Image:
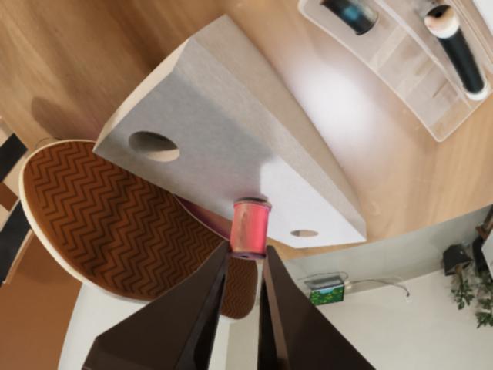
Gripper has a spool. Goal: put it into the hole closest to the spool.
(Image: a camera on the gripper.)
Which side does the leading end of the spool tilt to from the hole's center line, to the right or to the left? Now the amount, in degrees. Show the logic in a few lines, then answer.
Leading end at [252, 206]
20 mm back along its center line: [247, 248]
If it were straight, that would be at [248, 248]
The difference has a component of 0.5 px to the left
At about 2.24 px/mm, that's 0.5 / 2.24 = 0.2 mm
Its back end leans asin(0.2 / 20) = 1° that way, so its leading end points to the right
So: 1° right
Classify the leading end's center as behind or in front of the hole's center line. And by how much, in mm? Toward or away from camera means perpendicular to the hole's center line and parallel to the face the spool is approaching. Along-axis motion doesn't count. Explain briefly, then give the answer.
Leading end at [252, 206], hole at [252, 205]
Gap along the axis ≈ 3.9 mm
Pushed straight in, it lands at [253, 199]
Its miss has a component of 5.7 px toward the viewer
Scale that way ≈ 0.75 px/mm
Offset = 5.7 / 0.75 = 7.6 mm
So: 7.6 mm in front
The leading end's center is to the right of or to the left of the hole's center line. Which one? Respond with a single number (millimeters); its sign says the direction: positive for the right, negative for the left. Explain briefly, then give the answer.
Leading end at [252, 206], hole at [252, 205]
Gap along the axis ≈ 3.9 mm
Pushed straight in, it lands at [253, 199]
Its miss has a component of 0.1 px to the right
Scale that way ≈ 2.02 px/mm
Offset = 0.1 / 2.02 = 0.0 mm
So: 0.0
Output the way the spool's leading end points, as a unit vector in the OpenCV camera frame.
[0.12, -0.90, 0.42]
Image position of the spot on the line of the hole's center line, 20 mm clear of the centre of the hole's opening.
[248, 243]
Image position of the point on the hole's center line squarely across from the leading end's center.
[251, 212]
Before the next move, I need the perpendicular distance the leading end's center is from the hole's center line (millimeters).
7.5
